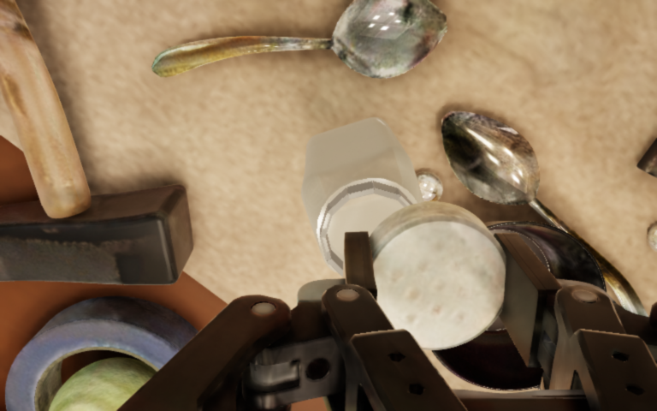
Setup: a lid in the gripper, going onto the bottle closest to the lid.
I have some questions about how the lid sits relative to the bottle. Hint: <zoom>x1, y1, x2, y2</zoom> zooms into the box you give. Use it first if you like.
<zoom>210, 0, 580, 370</zoom>
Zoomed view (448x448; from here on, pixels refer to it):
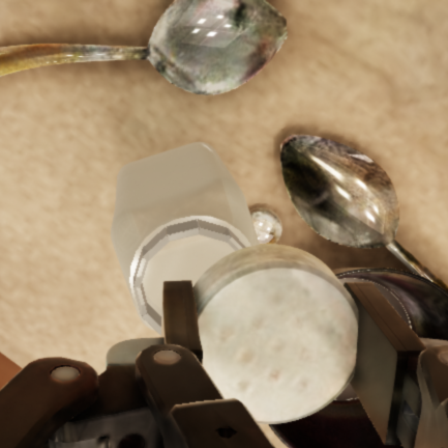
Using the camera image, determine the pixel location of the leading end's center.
(263, 320)
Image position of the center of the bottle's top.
(196, 288)
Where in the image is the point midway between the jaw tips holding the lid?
(262, 319)
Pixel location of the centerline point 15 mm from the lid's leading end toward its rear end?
(275, 346)
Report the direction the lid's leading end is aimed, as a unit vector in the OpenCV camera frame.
[-0.01, -0.30, 0.95]
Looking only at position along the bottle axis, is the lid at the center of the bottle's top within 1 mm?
No
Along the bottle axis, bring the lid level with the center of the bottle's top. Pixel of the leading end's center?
(250, 287)
